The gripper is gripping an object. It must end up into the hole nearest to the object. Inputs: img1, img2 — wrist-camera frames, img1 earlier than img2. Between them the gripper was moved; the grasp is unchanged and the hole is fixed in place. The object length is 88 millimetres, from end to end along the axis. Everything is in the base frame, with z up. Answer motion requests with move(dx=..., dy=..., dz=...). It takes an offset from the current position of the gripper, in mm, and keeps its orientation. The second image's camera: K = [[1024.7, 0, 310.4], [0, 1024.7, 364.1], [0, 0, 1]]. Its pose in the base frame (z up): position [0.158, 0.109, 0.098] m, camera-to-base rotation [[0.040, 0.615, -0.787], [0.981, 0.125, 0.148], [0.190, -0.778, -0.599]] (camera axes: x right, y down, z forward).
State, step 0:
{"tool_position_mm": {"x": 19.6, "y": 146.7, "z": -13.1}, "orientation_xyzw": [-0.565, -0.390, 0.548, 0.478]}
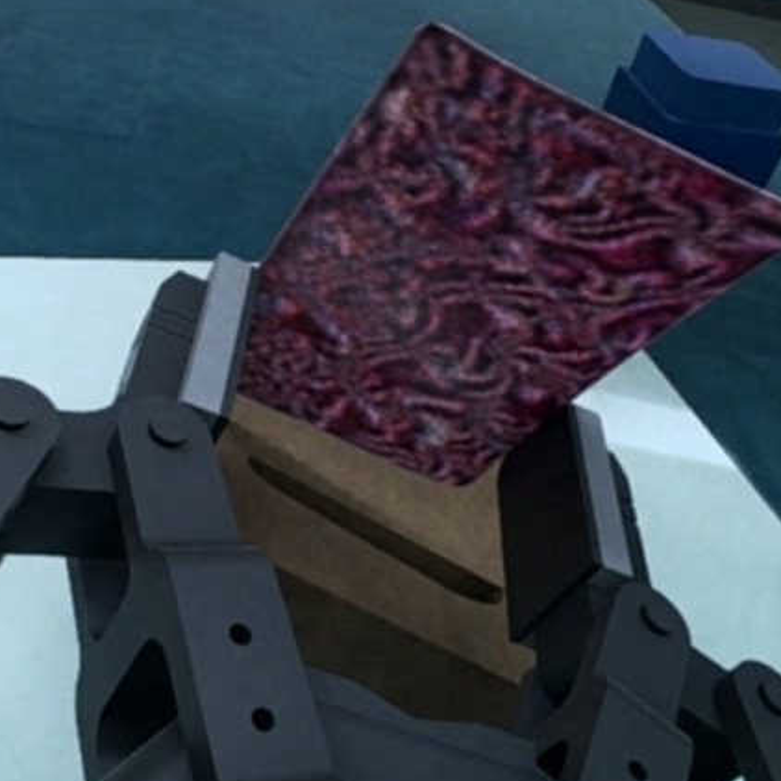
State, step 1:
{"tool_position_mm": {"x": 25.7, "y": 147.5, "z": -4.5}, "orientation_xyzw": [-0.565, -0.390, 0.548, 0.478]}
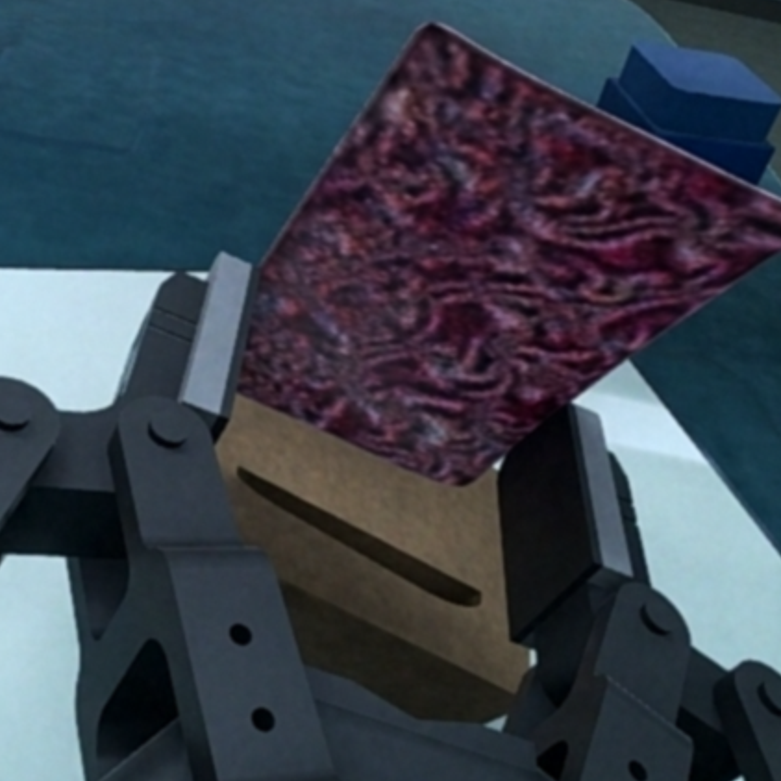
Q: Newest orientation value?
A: [-0.565, -0.390, 0.548, 0.478]
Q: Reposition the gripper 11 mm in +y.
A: move(dx=0.0, dy=11.0, dz=0.0)
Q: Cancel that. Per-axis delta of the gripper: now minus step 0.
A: {"x": 6.1, "y": 0.8, "z": 8.6}
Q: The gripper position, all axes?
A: {"x": 25.7, "y": 147.5, "z": -4.5}
